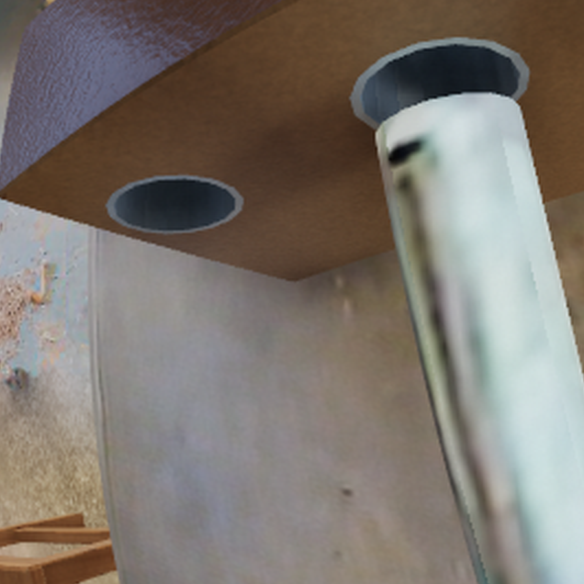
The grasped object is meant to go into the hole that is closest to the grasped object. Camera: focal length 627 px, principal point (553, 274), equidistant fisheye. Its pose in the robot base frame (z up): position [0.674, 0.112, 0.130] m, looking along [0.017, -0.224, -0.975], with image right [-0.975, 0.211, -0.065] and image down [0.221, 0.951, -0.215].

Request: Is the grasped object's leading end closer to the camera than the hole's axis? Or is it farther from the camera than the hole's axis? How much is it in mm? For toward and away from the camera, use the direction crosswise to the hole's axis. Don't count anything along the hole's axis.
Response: 0 mm

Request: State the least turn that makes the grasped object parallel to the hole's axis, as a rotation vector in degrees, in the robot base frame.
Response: [8, 0, 0]

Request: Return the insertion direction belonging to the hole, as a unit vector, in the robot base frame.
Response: [0.00, -1.00, 0.00]

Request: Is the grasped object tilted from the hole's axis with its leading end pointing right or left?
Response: Left

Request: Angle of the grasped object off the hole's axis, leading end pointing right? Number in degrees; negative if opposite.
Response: -2

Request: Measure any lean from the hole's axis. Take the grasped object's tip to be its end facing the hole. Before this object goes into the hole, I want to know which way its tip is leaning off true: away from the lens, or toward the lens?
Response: Toward the lens

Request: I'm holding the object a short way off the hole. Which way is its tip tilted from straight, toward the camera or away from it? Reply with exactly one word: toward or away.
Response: toward

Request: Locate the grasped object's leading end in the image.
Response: (447, 124)

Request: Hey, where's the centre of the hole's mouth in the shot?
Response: (440, 92)

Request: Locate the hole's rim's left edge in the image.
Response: (361, 107)

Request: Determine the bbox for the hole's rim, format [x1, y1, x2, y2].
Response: [359, 43, 519, 131]

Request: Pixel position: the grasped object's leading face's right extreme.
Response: (520, 110)

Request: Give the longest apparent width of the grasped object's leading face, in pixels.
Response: 147

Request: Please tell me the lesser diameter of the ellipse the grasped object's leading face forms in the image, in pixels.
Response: 50

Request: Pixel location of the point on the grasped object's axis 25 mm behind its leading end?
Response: (491, 327)

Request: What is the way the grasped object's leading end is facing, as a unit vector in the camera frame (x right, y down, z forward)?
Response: [-0.23, -0.97, 0.08]

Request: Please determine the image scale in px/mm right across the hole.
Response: 8.0

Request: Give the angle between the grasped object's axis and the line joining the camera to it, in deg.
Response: 70

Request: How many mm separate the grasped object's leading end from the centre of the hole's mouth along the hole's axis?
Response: 5 mm

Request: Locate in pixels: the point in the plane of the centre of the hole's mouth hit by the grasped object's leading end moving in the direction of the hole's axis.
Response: (442, 90)
